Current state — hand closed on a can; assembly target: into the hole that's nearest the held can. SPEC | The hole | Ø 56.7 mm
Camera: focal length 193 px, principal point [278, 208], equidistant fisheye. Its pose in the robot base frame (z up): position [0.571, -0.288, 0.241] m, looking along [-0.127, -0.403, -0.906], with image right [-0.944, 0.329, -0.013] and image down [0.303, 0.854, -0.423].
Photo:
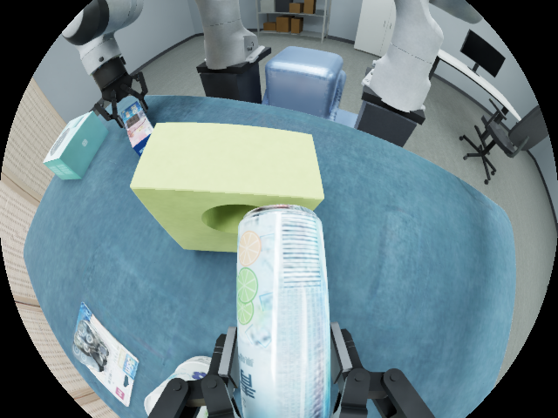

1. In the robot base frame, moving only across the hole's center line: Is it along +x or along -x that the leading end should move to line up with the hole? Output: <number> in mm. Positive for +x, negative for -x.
+27.5
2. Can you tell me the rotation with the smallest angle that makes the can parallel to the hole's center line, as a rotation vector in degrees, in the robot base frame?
[0, 0, 1]
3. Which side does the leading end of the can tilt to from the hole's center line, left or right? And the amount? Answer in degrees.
1° right
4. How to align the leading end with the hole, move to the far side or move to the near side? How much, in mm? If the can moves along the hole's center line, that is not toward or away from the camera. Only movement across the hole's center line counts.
9.7 mm to the far side
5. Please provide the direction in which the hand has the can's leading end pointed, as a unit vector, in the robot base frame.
[-0.30, -0.95, 0.01]
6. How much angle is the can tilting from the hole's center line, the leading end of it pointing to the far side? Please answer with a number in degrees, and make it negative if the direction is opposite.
-1
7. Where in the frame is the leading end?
[279, 219]
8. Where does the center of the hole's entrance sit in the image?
[240, 221]
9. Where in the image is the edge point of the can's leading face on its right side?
[315, 219]
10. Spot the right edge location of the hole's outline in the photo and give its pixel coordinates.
[279, 221]
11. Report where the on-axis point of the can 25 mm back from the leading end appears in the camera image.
[281, 256]
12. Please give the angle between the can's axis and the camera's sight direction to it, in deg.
69
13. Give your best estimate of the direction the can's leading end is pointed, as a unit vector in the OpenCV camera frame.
[-0.03, -0.91, 0.42]
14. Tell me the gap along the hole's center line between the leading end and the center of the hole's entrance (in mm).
2.5
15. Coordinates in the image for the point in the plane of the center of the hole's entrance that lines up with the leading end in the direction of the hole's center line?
[279, 216]
